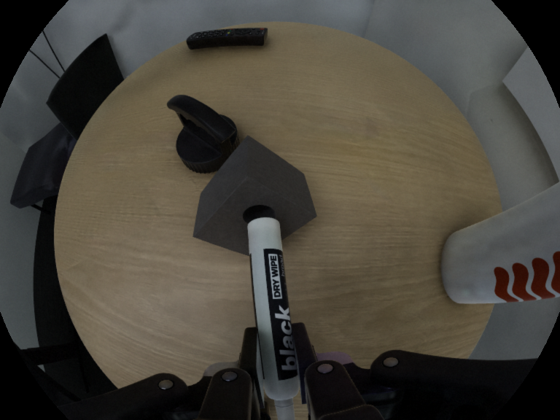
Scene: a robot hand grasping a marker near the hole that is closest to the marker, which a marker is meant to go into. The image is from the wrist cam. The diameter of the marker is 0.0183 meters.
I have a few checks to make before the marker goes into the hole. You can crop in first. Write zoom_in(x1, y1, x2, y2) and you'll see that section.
zoom_in(170, 160, 350, 340)
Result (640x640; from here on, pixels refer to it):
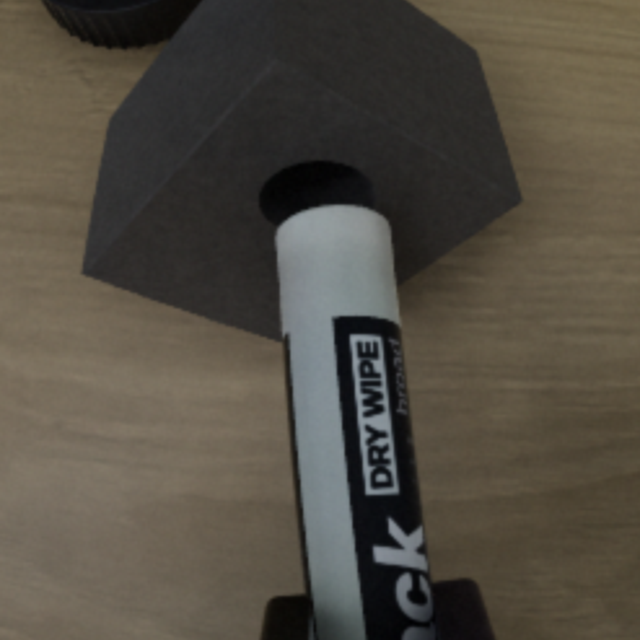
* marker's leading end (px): (332, 231)
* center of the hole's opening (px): (317, 200)
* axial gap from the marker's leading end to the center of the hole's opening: 6.9 mm
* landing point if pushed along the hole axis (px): (330, 198)

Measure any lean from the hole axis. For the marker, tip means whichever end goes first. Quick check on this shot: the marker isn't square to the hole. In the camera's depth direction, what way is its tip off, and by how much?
Toward the camera, 9°
